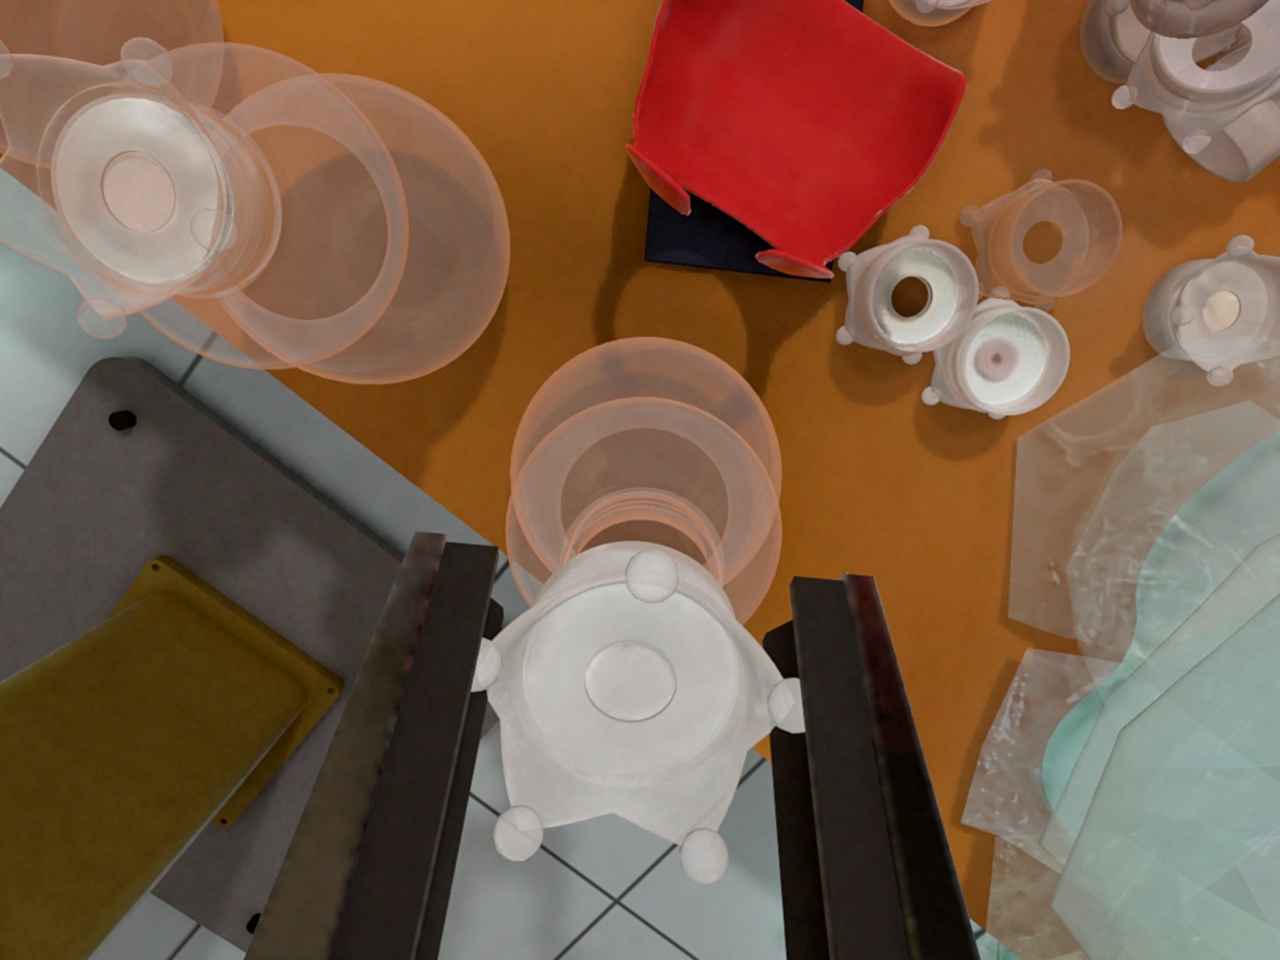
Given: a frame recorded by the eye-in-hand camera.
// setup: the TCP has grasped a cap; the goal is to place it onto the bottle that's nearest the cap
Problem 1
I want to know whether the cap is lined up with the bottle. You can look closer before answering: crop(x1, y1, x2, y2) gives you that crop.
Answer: crop(400, 290, 880, 770)
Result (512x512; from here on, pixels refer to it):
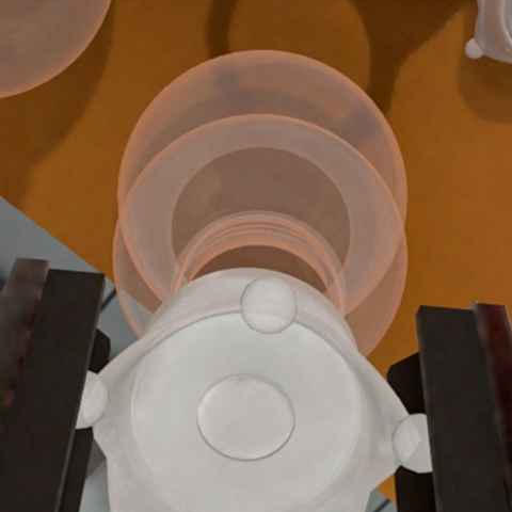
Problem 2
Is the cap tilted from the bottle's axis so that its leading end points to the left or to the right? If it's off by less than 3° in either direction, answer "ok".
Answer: ok
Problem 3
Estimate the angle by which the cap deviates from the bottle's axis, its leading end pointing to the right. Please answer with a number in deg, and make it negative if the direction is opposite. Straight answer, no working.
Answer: -0.6
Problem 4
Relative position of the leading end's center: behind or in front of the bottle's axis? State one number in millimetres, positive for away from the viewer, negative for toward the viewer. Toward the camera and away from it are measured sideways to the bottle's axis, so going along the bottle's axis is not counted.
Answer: -2.7
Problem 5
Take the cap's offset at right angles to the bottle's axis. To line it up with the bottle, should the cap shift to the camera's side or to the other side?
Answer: the other side
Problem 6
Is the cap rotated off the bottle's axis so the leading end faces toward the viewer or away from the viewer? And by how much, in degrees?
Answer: 1.2° away
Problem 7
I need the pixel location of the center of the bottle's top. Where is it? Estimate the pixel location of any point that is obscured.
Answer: [256, 316]
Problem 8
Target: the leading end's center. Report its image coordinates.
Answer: [247, 374]
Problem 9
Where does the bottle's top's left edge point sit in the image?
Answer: [169, 312]
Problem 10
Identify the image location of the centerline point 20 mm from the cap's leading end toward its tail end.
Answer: [245, 436]
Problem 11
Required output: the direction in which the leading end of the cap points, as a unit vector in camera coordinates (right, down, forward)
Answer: [0.01, -0.23, 0.97]
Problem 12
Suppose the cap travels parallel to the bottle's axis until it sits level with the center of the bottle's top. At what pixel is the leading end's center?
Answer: [251, 304]
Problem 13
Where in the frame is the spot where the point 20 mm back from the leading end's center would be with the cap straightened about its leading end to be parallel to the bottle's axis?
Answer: [243, 439]
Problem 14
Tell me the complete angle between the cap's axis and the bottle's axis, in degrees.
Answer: 1.3
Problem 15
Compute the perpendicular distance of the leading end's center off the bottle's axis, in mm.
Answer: 2.9
